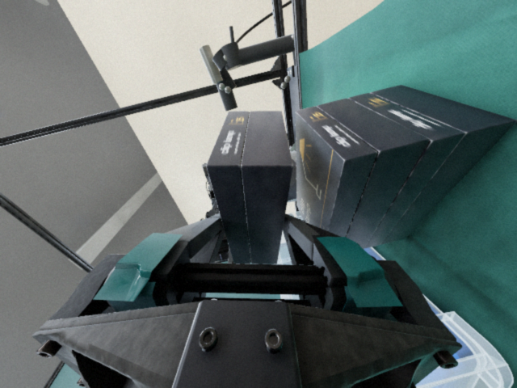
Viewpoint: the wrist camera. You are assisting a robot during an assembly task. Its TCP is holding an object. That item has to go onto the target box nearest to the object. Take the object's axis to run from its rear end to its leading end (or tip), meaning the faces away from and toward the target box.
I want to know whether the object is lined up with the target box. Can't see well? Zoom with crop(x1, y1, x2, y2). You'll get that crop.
crop(150, 30, 410, 290)
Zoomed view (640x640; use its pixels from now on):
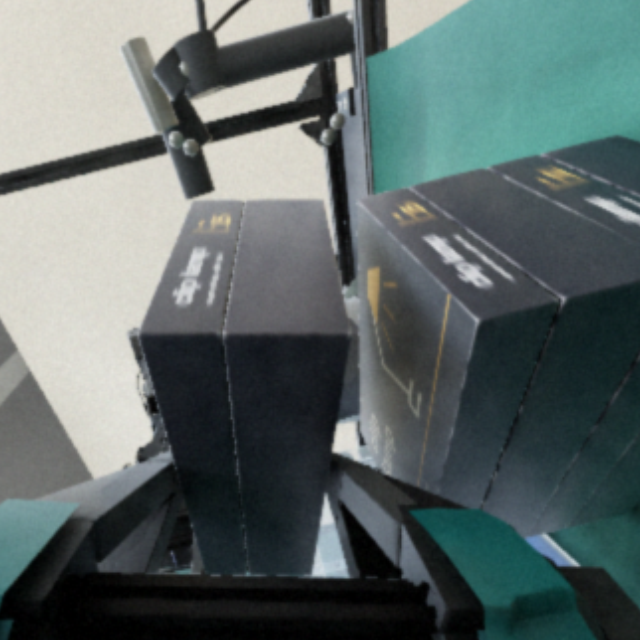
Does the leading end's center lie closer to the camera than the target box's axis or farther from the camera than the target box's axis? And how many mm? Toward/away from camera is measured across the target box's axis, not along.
Can't tell exactly from this view: somewhere between 12.0 mm closer and 1.0 mm farther. I'd look again from closer, or from another side.
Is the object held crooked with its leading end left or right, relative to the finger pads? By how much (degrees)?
right, 89°
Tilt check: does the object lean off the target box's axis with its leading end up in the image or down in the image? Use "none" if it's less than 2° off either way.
down
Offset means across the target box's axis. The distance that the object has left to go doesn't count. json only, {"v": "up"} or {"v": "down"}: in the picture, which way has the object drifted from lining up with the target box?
{"v": "up"}
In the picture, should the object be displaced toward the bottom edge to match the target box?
Yes
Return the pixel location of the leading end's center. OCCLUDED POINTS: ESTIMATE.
(317, 408)
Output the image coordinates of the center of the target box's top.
(391, 401)
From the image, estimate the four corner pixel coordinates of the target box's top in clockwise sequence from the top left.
(356, 198), (476, 321), (420, 567), (360, 431)
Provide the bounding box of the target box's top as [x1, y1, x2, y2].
[356, 198, 476, 567]
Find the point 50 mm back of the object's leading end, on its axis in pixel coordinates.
(202, 407)
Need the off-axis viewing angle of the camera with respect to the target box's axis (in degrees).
74°
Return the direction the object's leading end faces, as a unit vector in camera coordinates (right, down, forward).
[1.00, 0.01, -0.03]
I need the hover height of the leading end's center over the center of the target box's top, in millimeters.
32.2 mm
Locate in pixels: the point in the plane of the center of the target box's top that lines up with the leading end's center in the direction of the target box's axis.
(389, 390)
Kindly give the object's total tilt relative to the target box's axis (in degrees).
14°
